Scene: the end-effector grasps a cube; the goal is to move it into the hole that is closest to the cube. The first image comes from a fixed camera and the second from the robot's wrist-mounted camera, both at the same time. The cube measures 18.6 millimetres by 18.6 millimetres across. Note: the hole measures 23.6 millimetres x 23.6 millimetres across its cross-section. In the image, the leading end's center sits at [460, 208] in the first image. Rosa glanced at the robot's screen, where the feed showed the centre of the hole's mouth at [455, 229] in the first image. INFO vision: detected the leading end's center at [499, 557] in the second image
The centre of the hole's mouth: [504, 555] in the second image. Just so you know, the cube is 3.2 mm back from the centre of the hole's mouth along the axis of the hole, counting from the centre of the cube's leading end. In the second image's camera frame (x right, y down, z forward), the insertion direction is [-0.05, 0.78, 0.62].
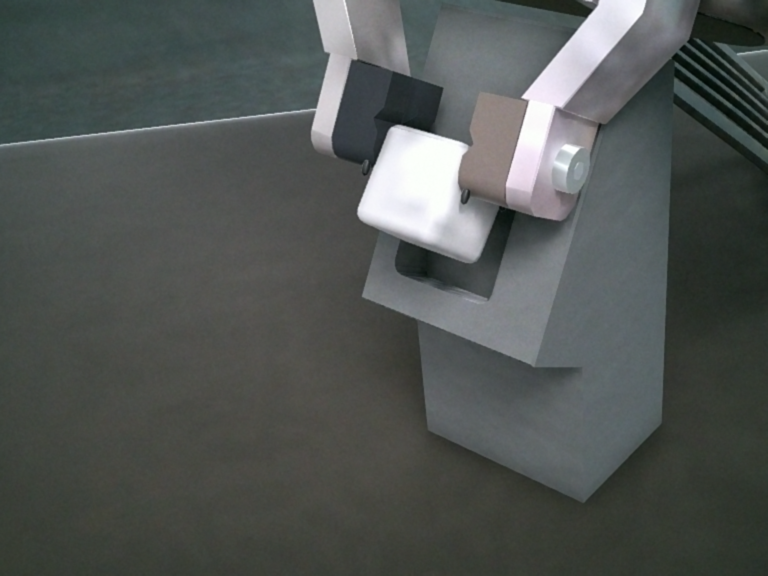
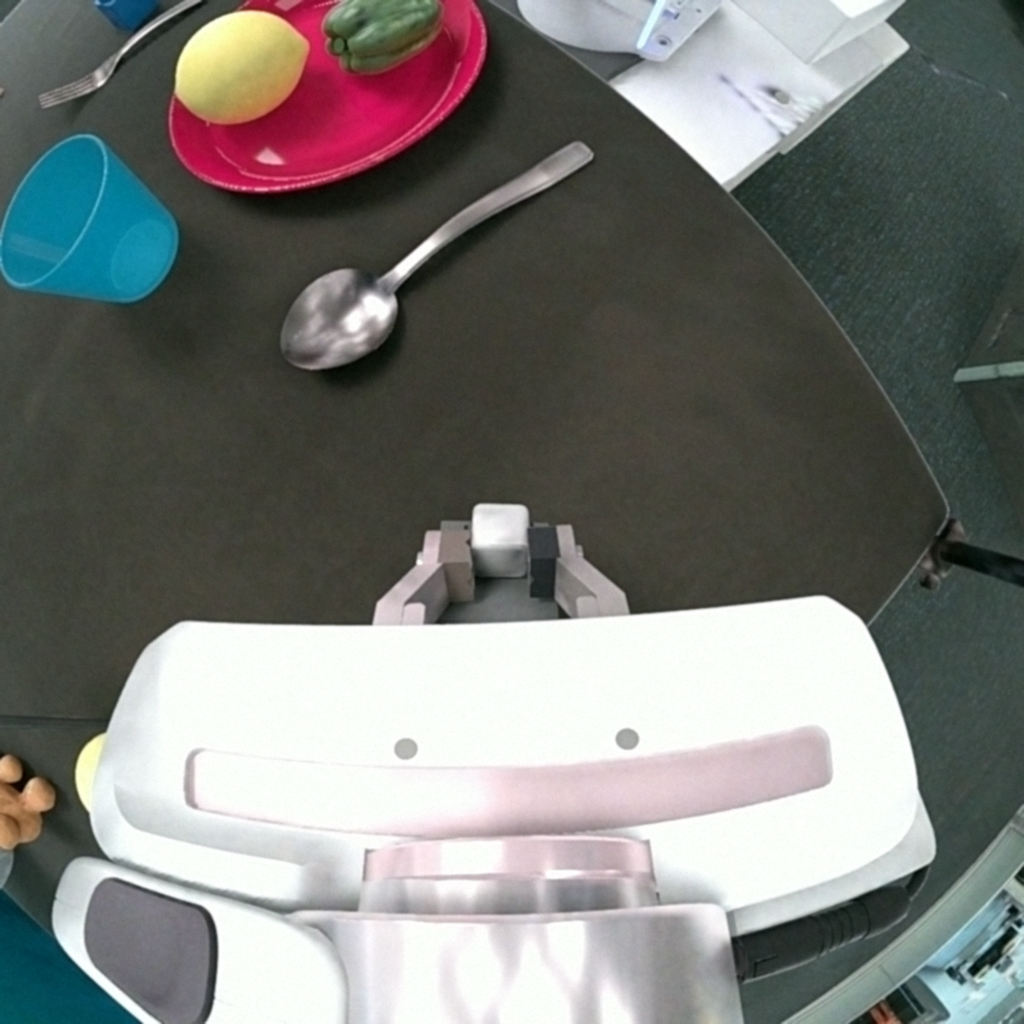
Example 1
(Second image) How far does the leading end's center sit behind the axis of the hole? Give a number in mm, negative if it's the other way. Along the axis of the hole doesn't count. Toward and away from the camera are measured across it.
-4
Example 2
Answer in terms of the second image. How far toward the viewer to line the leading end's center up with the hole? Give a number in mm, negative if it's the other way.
-4
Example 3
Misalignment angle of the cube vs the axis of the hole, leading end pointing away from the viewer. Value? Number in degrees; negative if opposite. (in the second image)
+10
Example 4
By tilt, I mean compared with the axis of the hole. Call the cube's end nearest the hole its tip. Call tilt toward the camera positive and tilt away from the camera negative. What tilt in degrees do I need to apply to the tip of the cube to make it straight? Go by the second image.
+10°
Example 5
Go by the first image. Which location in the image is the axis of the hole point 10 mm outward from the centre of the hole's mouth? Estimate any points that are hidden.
[424, 224]
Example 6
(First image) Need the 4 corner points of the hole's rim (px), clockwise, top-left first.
[423, 154], [523, 184], [488, 307], [391, 271]
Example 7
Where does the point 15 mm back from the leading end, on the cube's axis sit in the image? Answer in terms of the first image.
[417, 185]
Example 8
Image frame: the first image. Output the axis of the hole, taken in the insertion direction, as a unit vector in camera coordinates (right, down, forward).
[0.61, 0.05, 0.79]
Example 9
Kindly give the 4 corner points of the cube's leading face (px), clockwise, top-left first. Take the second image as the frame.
[474, 536], [523, 537], [525, 579], [472, 578]
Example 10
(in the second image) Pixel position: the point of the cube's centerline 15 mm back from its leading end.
[500, 530]
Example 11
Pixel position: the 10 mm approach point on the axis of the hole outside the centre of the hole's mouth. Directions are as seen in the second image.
[505, 534]
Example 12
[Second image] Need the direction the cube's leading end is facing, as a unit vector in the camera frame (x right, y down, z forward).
[-0.05, 0.66, 0.75]
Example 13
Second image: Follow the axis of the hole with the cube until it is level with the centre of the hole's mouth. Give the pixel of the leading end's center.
[498, 563]
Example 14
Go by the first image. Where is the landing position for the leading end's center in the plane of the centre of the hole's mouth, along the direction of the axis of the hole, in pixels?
[469, 210]
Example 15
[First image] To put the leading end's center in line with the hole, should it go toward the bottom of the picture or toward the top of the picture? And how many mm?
down, 4 mm
